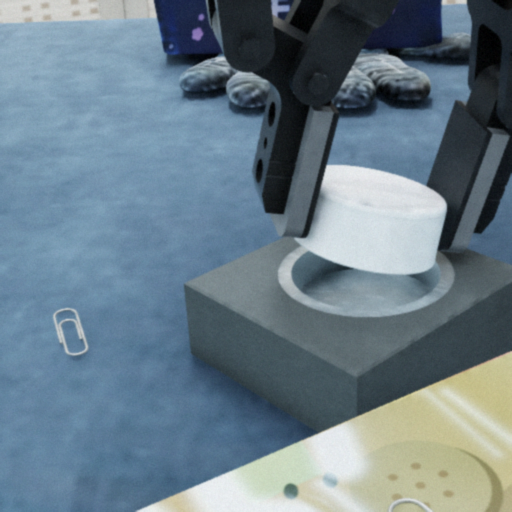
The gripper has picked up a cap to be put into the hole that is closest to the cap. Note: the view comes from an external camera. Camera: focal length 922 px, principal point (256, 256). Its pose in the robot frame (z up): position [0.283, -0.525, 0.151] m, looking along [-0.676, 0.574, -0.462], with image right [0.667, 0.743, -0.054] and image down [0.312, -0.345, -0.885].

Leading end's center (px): (362, 245)
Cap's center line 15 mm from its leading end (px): (374, 194)
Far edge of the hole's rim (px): (365, 238)
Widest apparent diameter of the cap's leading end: 147 px
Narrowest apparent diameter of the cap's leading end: 46 px
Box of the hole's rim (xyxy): [291, 238, 440, 309]
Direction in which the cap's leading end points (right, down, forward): [-0.18, 0.92, 0.35]
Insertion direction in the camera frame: [0.05, 0.89, 0.46]
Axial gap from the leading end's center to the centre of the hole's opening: 7.3 mm
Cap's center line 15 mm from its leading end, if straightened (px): (362, 196)
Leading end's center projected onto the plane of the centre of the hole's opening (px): (362, 268)

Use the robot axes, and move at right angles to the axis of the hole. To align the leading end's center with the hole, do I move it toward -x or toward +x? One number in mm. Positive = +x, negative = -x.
1.7

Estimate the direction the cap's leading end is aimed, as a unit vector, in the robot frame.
[-0.07, -0.25, -0.97]

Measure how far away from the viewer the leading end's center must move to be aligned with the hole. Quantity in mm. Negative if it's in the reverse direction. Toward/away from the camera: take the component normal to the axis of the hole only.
-1.6

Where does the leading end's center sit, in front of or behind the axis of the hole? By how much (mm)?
Behind, 1.6 mm

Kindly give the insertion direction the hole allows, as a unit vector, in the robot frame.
[0.00, 0.00, -1.00]

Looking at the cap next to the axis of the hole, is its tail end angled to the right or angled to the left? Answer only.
Right

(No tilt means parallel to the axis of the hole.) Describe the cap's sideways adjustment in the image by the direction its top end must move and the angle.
Left, 13°

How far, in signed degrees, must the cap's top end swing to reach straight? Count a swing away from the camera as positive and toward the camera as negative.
-8°

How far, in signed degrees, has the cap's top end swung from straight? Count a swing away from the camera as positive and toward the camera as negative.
+8°
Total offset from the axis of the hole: 1.8 mm
